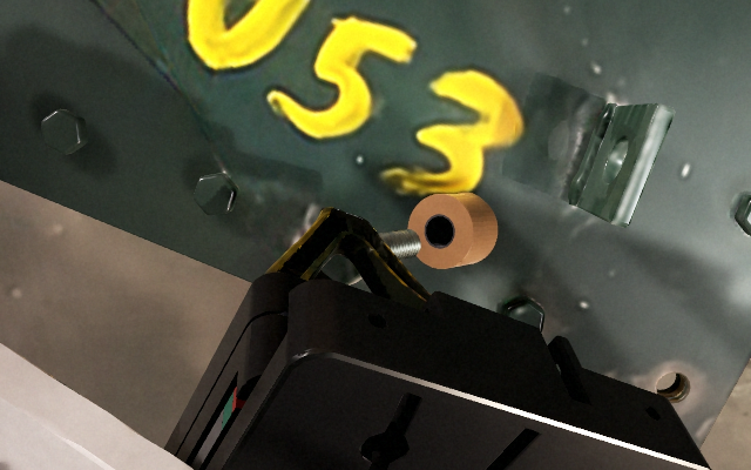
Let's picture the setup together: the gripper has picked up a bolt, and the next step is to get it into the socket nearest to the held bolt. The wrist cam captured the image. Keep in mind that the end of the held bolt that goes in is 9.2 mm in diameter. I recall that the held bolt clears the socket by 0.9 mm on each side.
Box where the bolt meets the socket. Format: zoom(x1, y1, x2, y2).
zoom(380, 190, 510, 320)
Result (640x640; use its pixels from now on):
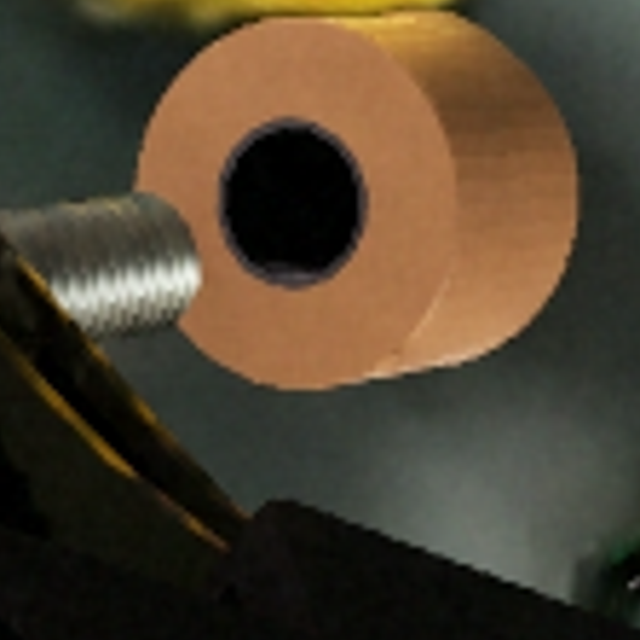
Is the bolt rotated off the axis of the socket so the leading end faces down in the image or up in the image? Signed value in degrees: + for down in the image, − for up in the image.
-3
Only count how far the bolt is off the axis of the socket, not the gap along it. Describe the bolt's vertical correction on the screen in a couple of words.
Move it up
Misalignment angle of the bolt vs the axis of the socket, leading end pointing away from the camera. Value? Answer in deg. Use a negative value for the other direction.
-5
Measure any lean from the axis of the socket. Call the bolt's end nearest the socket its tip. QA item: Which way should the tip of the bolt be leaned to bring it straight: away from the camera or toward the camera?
The tip should be leaned 5° away from the camera.
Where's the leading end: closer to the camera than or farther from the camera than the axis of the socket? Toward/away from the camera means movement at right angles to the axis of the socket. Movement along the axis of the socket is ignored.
Closer
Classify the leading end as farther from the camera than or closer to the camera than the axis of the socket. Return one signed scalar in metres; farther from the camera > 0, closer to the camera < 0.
-0.0034
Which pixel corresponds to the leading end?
[147, 261]
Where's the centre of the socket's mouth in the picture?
[290, 203]
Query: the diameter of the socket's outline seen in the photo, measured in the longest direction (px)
152 px
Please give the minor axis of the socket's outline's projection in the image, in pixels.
132 px
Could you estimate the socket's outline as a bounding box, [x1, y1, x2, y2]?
[225, 128, 358, 279]
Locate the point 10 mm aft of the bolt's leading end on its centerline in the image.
[57, 277]
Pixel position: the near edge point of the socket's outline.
[358, 197]
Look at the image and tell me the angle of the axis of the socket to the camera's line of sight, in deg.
28°
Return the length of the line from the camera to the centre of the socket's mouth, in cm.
23.2 cm
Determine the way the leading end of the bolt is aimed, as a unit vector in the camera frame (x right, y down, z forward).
[0.62, -0.09, 0.78]
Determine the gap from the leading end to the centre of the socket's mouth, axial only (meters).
0.0272 m
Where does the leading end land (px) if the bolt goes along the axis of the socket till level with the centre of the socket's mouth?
[335, 242]
